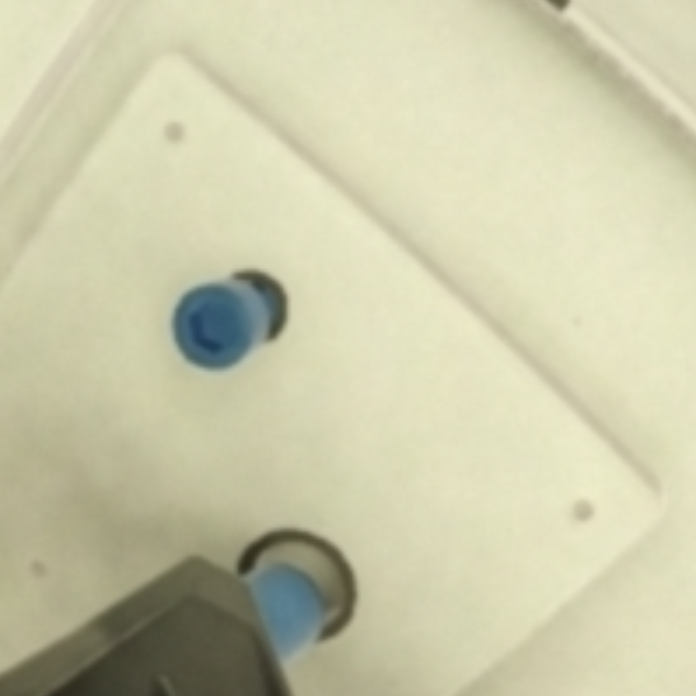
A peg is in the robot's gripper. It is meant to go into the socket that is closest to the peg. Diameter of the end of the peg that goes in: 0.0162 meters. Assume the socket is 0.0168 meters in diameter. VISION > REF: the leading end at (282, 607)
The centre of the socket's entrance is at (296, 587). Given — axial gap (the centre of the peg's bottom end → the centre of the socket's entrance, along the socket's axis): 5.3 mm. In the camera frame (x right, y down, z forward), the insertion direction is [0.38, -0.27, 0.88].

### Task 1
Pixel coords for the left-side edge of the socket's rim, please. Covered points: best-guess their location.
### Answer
(250, 580)

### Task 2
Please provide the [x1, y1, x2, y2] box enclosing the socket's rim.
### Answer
[250, 541, 343, 631]

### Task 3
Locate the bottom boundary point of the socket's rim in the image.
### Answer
(294, 631)

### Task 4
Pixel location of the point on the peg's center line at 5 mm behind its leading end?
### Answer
(270, 615)

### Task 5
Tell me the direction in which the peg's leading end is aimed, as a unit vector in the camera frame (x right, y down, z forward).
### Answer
[0.47, -0.13, 0.87]

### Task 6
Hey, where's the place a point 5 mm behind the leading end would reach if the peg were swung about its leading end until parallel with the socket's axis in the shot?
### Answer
(273, 620)

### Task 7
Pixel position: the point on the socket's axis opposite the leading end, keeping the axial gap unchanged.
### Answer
(287, 599)

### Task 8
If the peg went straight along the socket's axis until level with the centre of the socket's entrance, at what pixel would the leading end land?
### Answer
(291, 595)

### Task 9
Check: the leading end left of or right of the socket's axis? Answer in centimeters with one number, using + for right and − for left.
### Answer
-0.09

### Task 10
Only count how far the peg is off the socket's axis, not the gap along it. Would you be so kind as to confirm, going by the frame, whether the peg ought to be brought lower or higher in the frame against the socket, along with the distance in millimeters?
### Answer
Higher, 1.7 mm

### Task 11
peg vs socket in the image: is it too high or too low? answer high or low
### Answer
low

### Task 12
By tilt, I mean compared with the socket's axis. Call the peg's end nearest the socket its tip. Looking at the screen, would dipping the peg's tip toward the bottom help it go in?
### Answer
No
